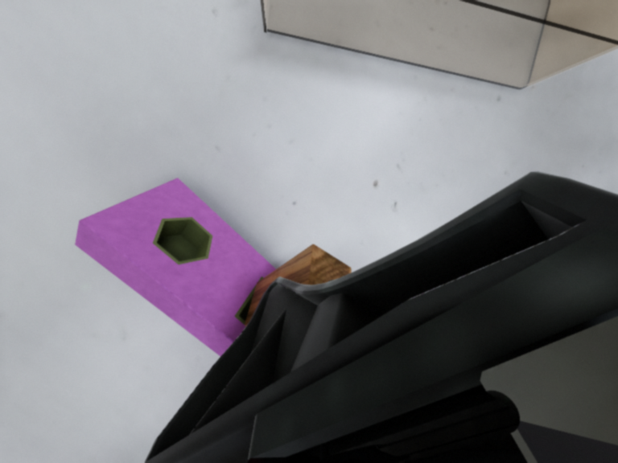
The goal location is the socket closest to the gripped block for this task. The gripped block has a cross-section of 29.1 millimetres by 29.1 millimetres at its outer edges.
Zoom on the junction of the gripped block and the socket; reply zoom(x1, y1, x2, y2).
zoom(220, 220, 370, 370)
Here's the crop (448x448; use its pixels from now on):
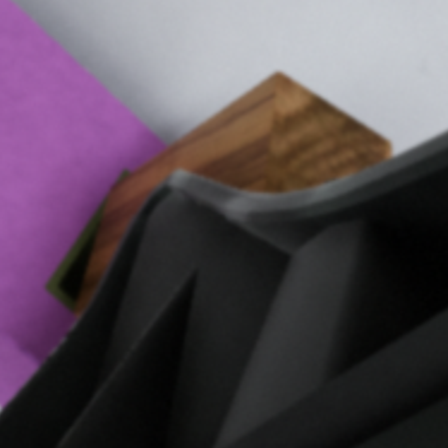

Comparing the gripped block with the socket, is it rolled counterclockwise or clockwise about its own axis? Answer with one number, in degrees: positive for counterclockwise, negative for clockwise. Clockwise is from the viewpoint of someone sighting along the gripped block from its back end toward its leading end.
+17

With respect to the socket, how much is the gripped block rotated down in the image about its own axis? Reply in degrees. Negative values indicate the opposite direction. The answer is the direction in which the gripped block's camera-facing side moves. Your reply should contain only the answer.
+17

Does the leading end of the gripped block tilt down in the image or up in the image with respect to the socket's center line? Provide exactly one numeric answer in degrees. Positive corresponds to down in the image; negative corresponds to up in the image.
0

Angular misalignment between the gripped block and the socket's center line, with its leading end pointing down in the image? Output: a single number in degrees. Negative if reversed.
0

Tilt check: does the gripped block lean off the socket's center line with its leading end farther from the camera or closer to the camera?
Farther

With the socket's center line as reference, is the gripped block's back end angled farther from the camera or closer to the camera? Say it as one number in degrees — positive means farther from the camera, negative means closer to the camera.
-3

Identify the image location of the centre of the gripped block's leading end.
(149, 271)

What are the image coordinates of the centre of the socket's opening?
(146, 272)

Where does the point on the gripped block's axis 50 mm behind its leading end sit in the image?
(301, 193)

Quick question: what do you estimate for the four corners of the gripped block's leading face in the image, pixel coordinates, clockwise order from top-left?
(110, 185), (212, 234), (191, 360), (71, 316)

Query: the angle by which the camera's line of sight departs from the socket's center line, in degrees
37°

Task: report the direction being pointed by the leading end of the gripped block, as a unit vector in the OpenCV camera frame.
[-0.64, 0.48, 0.60]

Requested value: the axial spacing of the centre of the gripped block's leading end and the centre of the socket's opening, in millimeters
1.4 mm

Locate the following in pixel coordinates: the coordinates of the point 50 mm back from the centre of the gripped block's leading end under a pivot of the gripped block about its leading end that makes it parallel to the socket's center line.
(308, 188)

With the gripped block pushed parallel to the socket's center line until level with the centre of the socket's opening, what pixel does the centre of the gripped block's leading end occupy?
(146, 272)

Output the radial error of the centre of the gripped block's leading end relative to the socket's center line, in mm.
0.1 mm
